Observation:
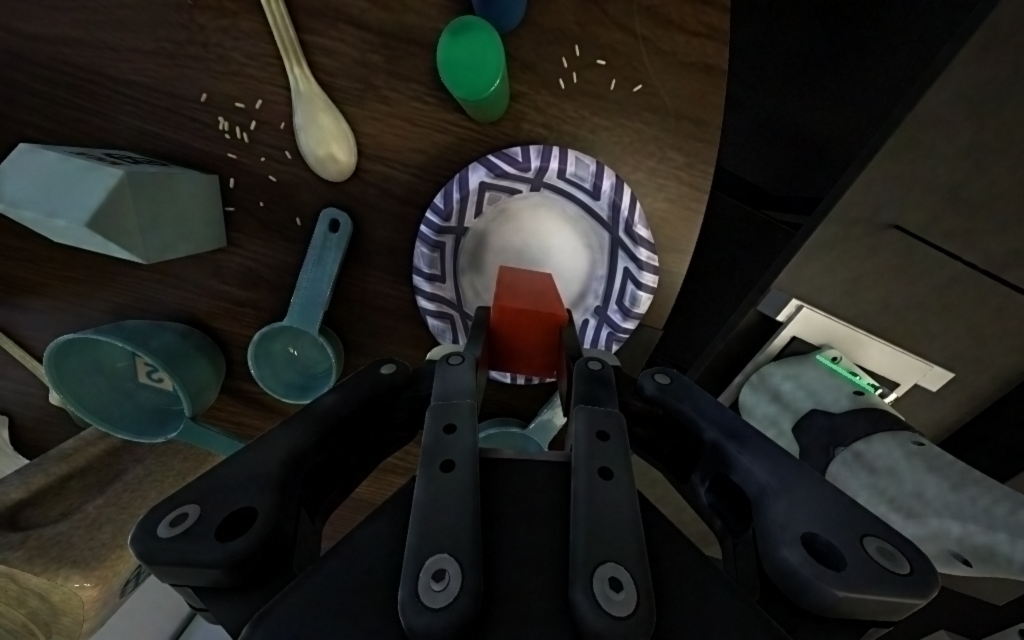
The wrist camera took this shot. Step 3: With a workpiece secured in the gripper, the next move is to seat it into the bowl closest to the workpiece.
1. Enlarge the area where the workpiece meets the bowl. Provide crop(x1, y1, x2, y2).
crop(320, 10, 750, 440)
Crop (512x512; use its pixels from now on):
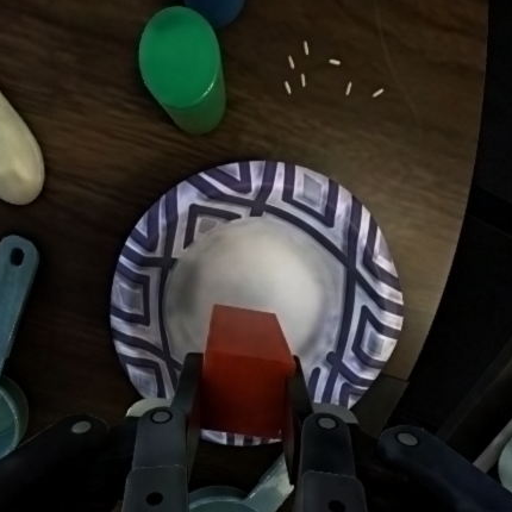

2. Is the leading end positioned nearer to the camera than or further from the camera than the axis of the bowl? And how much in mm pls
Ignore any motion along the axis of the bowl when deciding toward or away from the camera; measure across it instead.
0.5 mm nearer

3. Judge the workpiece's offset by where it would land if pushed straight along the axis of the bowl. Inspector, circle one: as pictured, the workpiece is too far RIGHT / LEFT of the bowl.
Left

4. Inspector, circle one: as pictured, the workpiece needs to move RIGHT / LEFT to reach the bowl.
Right

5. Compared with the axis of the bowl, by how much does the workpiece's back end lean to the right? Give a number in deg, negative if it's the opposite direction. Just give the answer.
1

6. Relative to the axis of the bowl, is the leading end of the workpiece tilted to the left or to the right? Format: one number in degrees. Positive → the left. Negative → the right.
1

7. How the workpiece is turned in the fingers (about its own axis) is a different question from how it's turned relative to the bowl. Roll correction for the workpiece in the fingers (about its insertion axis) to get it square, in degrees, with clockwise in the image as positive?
-7°

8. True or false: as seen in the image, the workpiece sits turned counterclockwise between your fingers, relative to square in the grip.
False
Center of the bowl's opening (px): (253, 325)
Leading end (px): (239, 338)
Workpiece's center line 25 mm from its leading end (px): (240, 358)
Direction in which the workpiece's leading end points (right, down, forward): [0.00, -0.41, 0.91]
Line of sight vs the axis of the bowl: 18°
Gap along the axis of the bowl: 19.9 mm
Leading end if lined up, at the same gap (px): (254, 338)
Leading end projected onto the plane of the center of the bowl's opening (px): (239, 325)
